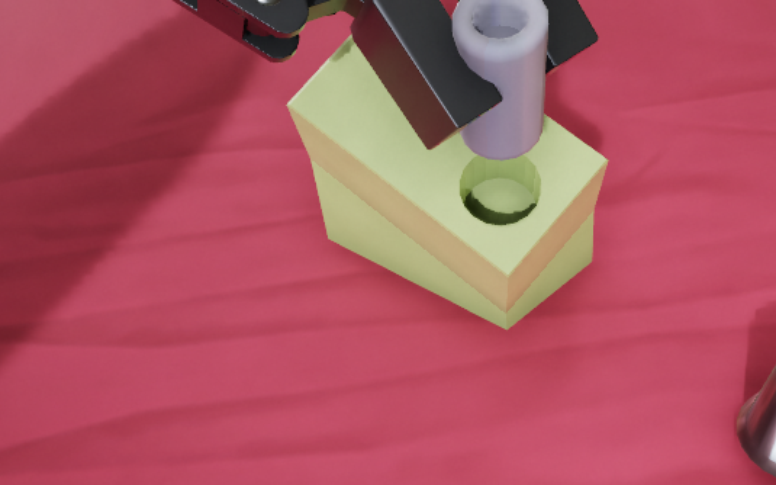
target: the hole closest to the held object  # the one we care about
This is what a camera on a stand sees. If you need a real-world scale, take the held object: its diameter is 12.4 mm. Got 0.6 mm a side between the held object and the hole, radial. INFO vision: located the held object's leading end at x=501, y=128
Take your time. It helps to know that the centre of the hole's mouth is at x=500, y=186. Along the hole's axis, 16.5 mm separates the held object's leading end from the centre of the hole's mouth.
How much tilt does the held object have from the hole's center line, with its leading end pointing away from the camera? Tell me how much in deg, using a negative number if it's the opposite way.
-11
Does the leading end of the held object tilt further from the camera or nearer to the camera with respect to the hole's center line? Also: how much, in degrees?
Nearer, 11 deg
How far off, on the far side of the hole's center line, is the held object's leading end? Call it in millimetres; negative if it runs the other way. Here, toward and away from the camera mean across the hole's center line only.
3.0
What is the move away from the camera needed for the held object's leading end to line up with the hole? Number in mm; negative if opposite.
-3.0
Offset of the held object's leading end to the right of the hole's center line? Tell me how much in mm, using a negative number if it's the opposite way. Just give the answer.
-0.1
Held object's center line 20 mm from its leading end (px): x=500, y=40
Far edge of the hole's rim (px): x=501, y=148
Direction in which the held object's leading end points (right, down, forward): [0.12, 0.43, 0.89]
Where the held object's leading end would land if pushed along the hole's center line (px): x=500, y=169
